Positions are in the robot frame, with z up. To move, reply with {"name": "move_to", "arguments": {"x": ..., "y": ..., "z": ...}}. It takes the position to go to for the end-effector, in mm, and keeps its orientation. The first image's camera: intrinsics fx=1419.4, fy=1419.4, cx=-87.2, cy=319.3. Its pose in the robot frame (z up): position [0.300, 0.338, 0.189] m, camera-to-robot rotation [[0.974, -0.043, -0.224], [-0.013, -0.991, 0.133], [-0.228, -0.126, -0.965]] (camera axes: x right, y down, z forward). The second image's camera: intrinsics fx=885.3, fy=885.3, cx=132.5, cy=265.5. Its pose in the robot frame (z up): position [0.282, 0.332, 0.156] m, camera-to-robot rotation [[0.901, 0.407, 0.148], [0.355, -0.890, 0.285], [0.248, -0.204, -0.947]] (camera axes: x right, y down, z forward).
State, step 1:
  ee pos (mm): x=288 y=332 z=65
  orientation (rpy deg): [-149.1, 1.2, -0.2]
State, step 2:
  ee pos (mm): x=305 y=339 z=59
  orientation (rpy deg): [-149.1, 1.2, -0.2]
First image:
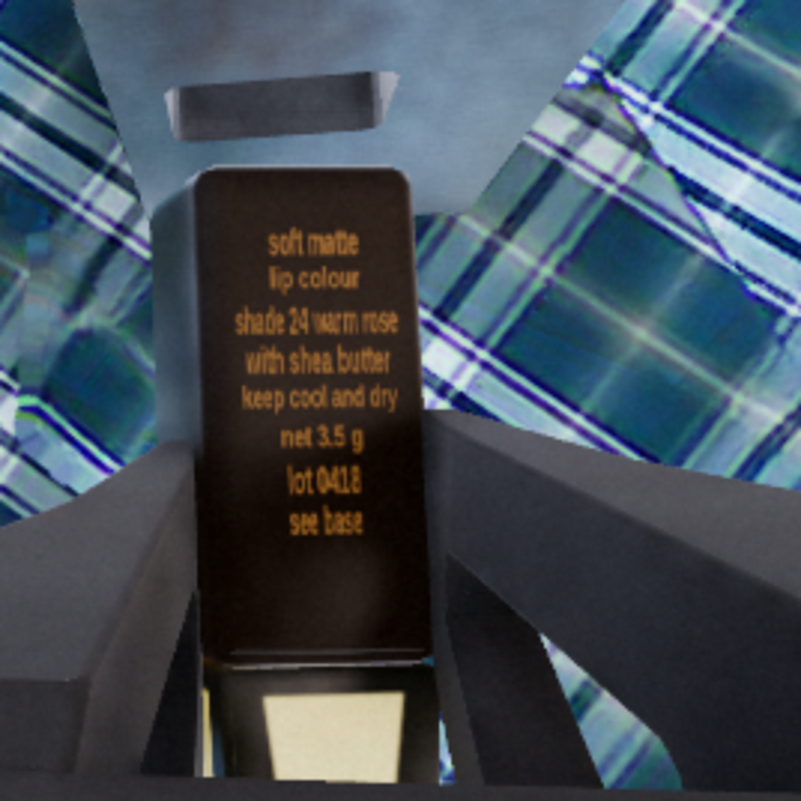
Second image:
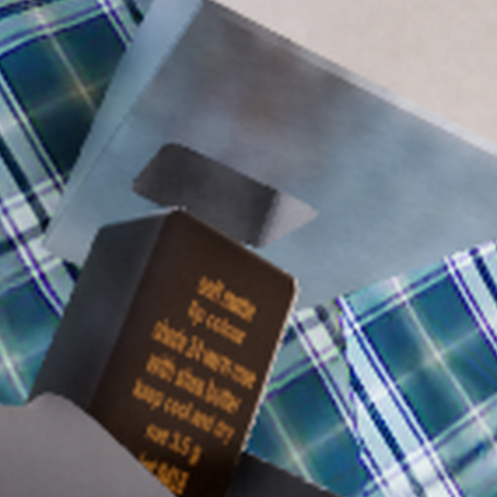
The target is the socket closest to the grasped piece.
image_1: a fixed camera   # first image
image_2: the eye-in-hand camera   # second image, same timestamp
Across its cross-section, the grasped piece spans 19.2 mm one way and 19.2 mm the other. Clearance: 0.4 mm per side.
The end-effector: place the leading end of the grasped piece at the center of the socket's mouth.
{"name": "move_to", "arguments": {"x": 306, "y": 347, "z": 55}}
